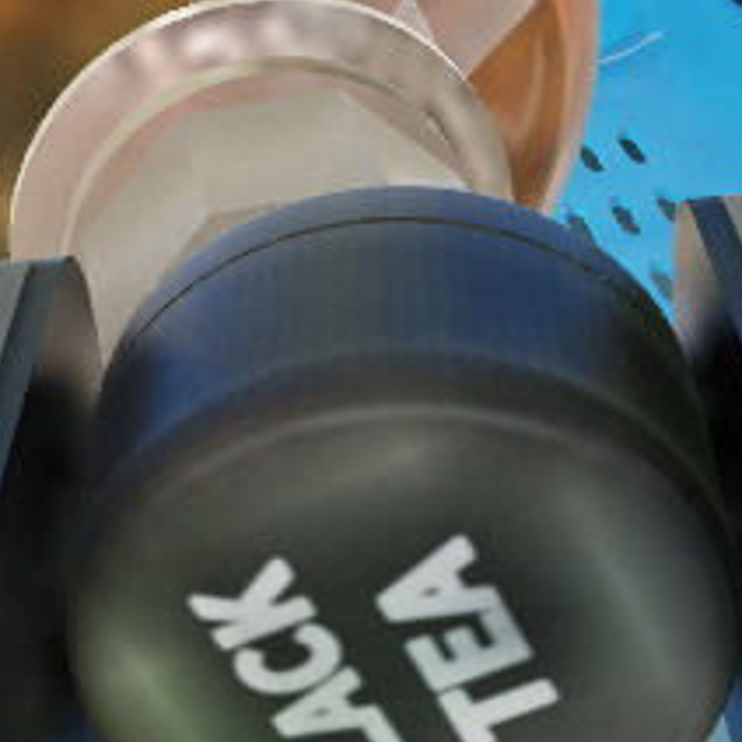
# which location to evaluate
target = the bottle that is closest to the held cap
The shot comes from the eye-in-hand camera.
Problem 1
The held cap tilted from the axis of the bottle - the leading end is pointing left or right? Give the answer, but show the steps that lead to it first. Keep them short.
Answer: Leading end at (395, 455)
10 mm back along its center line: (400, 579)
If it were straight, that would be at (445, 574)
The difference has a component of 43.6 px left
At about 22.09 px/mm, that's 43.6 / 22.09 = 2.0 mm
Its rear end leans asin(2.0 / 10) = 12° that way, so its leading end points right
Final answer: Right
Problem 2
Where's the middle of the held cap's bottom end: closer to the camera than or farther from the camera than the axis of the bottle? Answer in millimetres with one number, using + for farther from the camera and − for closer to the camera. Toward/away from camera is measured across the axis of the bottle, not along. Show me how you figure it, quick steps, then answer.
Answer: Leading end at (395, 455), bottle at (318, 385)
Gap along the axis ≈ 11.2 mm
Pushed straight on, it lands at (350, 344)
Its miss has a component of 26.7 px closer to the camera
Scale that way ≈ 15.35 px/mm
Offset = 26.7 / 15.35 = 1.7 mm
Final answer: -1.7
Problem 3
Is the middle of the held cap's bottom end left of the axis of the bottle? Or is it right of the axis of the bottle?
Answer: Right
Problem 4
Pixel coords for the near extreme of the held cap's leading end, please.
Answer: (299, 195)
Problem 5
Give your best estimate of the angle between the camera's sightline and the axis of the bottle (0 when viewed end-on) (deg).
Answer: 33°
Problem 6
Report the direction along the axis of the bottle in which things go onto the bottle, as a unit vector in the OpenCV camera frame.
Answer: [-0.18, -0.54, 0.82]
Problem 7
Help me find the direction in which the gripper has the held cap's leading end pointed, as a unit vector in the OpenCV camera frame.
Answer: [0.02, -0.56, 0.83]
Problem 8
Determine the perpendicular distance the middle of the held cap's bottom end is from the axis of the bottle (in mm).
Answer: 3.0 mm
